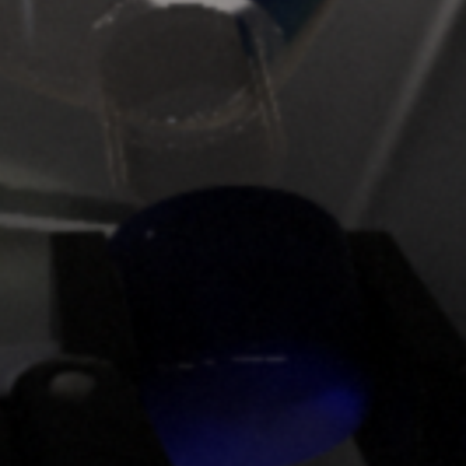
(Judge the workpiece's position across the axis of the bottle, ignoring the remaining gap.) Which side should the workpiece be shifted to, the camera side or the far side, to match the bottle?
The far side, 1.9 mm.

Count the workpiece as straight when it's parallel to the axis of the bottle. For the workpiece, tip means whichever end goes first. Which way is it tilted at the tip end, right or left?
right

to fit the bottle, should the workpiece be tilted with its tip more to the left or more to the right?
left

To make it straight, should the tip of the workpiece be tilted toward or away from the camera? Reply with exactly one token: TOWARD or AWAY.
AWAY

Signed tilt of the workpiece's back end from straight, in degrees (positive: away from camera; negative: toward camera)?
+10°

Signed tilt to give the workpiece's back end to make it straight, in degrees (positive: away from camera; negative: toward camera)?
-10°

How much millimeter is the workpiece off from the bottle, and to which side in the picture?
0.8 mm to the right

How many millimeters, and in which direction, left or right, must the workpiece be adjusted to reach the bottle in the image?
0.8 mm, left

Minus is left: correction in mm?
-0.8 mm
